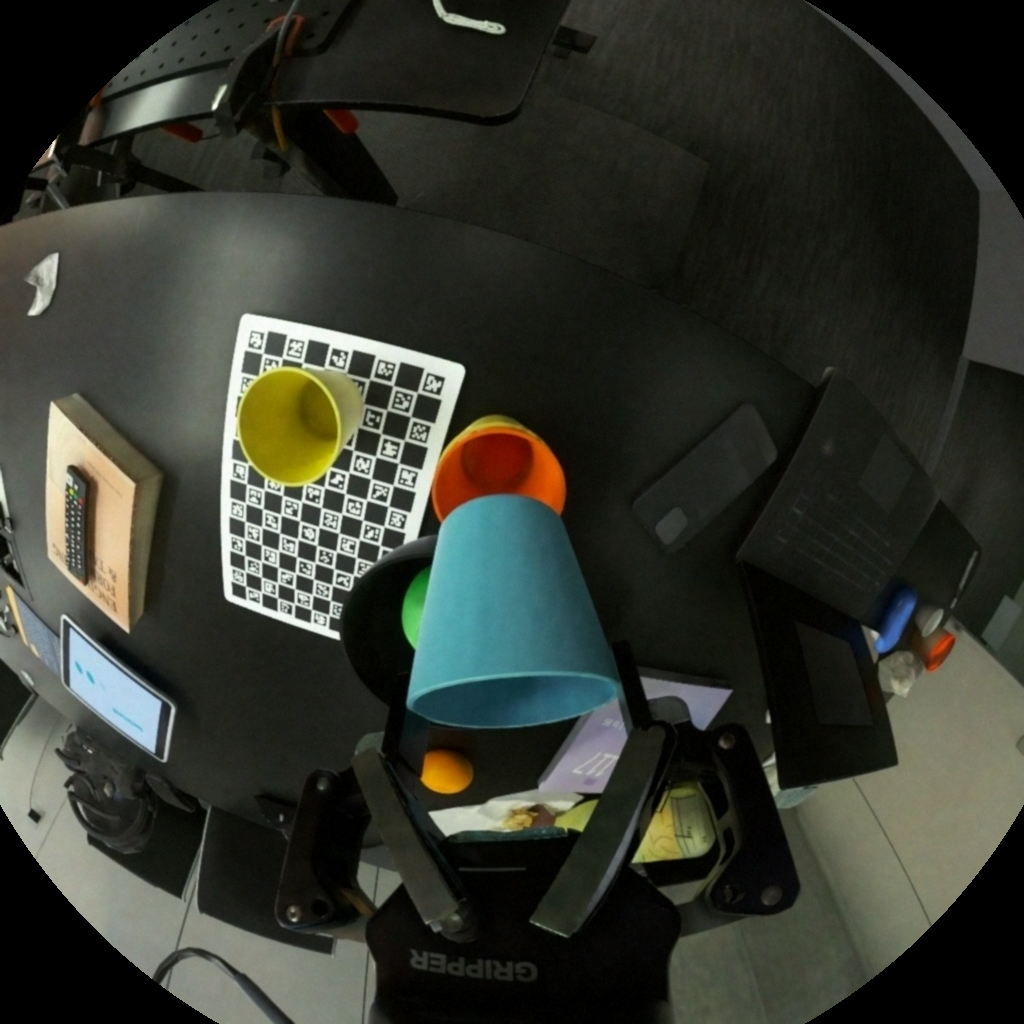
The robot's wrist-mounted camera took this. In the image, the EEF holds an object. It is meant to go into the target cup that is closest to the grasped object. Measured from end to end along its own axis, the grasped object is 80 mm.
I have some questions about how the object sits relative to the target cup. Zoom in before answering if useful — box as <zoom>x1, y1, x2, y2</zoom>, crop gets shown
<zoom>270, 300, 750, 780</zoom>
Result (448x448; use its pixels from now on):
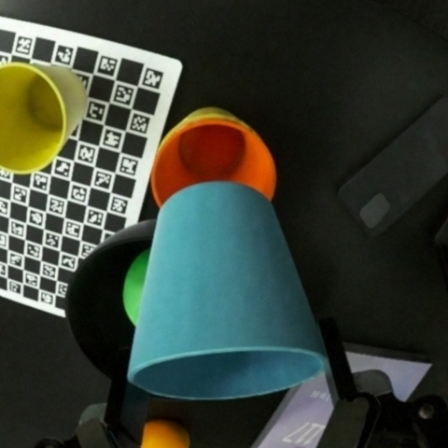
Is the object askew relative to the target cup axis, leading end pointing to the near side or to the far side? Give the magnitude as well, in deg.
24 degrees to the near side
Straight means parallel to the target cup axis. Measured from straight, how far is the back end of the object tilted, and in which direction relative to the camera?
24°, away from the camera
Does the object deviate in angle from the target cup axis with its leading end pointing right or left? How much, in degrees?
1 degree left
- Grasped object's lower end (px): x=216, y=219
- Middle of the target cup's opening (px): x=213, y=181
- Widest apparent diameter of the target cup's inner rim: 117 px
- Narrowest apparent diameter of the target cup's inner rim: 108 px
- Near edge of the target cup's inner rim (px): x=210, y=124
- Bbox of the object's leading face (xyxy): [158, 179, 273, 251]
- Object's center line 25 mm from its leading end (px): x=219, y=261
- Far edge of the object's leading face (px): x=217, y=250
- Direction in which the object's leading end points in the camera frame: [-0.07, -0.75, 0.66]
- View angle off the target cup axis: 22 degrees
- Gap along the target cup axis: 50.3 mm
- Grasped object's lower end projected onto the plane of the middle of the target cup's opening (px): x=214, y=181
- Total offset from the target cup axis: 0.2 mm
